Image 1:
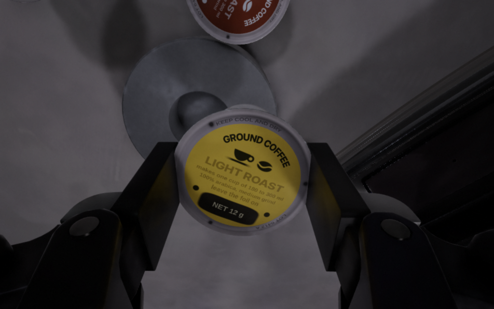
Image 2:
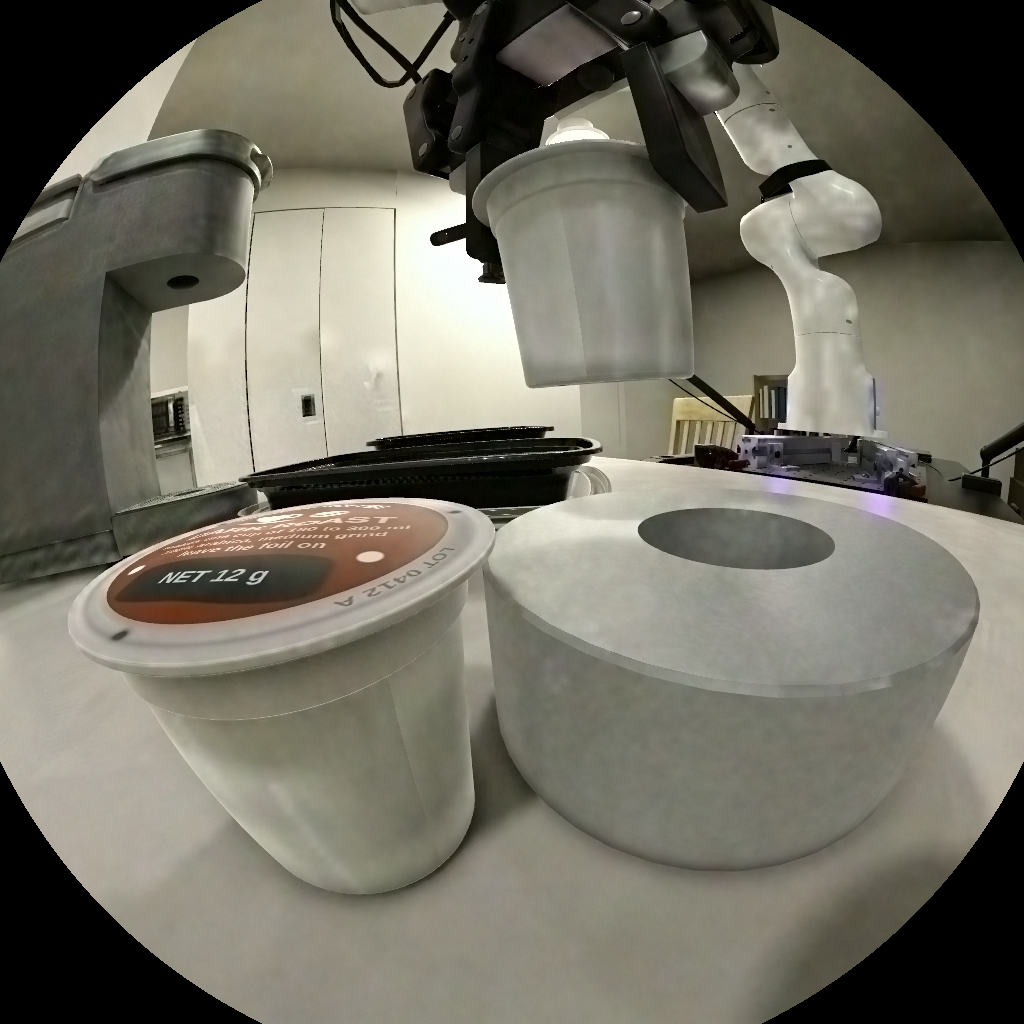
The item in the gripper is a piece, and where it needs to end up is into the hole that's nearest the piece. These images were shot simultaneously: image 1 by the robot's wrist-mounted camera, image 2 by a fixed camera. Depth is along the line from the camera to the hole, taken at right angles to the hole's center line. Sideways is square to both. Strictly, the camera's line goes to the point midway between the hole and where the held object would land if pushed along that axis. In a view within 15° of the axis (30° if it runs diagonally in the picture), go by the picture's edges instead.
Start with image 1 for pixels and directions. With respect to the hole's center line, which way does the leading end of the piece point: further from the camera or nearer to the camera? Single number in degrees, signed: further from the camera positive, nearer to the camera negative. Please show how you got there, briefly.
Leading end at (245, 138)
30 mm back along its center line: (243, 162)
If it were straight, that would be at (244, 168)
The difference has a component of 5.1 px nearer to the camera
At about 2.12 px/mm, that's 5.1 / 2.12 = 2.4 mm
Its rear end leans asin(2.4 / 30) = 5° that way, so its leading end points further from the camera
Answer: 5

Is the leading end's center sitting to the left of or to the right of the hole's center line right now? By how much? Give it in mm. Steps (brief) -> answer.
Leading end at (245, 138), hole at (200, 123)
Gap along the axis ≈ 29.8 mm
Pushed straight in, it lands at (245, 119)
Its miss has a component of 42.3 px to the right
Scale that way ≈ 1.58 px/mm
Offset = 42.3 / 1.58 = 26.8 mm
Answer: Right, 26.8 mm

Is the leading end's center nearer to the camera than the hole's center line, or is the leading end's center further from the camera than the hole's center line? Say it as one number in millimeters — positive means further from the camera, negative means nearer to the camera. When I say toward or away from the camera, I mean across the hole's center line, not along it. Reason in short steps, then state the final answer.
Image 1: leading end at (245, 138), hole at (200, 123)
Image 2: leading end at (610, 381), hole at (737, 531)
Let g be the gap along the axis, d the offset away from image 1's camera, and s the offset to the right in image 1
s ≈ 26.7 mm
In image 1 it looks -3.0 mm out along the axis: 0.39 g + 0.9 d - 0.2 s = -3.0
In image 2 it looks 30.1 mm out along the axis: 0.96 g + 0.23 d + 0.14 s = 30.1
Solving: g = 29.9 mm, d = -10.4 mm
Answer: -10.4
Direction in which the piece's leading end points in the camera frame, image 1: [0.01, -0.39, 0.92]
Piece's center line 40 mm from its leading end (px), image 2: (587, 214)
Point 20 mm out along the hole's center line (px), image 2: (741, 428)
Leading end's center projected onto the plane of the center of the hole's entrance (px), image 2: (614, 514)
